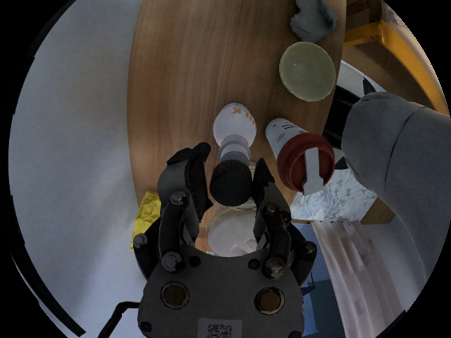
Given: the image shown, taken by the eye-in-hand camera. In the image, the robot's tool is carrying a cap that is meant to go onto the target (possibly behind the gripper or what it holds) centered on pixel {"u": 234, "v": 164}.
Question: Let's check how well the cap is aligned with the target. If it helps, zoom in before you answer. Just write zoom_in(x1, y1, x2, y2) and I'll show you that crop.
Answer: zoom_in(170, 130, 270, 230)
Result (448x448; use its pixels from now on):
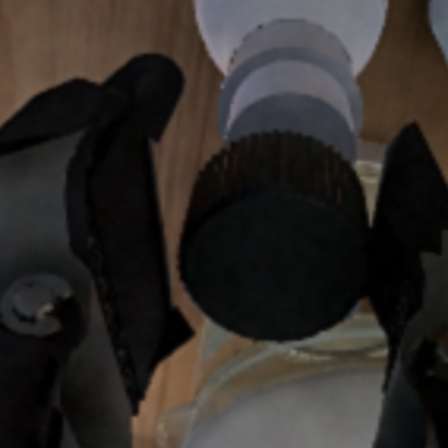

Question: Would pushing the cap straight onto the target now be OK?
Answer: No. Move the cap 2.0 mm right and 2.9 mm closer to the camera. Then slide it straight on.

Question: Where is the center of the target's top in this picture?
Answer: (290, 153)

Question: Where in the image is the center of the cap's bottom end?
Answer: (278, 209)

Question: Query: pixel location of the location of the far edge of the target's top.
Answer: (288, 210)

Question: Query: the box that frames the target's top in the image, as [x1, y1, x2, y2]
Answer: [223, 92, 356, 210]

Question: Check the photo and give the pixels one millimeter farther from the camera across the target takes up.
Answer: 4.5

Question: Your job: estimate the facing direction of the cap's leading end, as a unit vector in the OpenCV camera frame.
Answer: [0.05, -0.48, 0.87]

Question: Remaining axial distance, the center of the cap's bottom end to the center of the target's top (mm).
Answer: 15.8 mm
